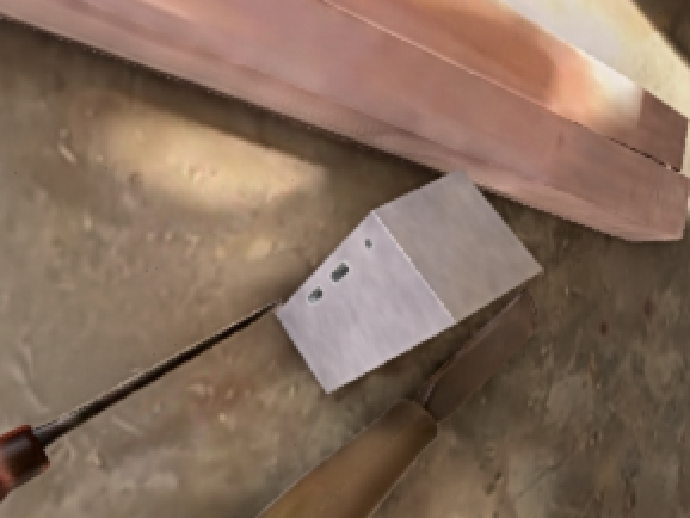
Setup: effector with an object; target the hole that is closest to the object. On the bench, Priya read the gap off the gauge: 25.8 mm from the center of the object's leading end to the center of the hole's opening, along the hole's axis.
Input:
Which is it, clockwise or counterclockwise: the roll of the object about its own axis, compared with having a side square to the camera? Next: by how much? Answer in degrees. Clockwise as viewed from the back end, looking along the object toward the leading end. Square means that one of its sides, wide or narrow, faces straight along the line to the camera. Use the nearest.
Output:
Hard to tell from this view: probably between 21 degrees clockwise and 9 degrees counterclockwise. I'd look again from closer, or from another side.
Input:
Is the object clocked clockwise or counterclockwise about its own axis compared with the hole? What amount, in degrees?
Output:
Hard to tell from this view: probably between 20 degrees clockwise and 10 degrees counterclockwise. I'd look again from closer, or from another side.
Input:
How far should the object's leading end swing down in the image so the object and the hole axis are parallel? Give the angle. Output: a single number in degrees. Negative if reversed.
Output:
1
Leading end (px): [281, 302]
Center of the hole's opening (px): [339, 272]
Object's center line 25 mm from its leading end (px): [220, 335]
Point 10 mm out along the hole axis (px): [317, 283]
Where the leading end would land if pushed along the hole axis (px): [339, 272]
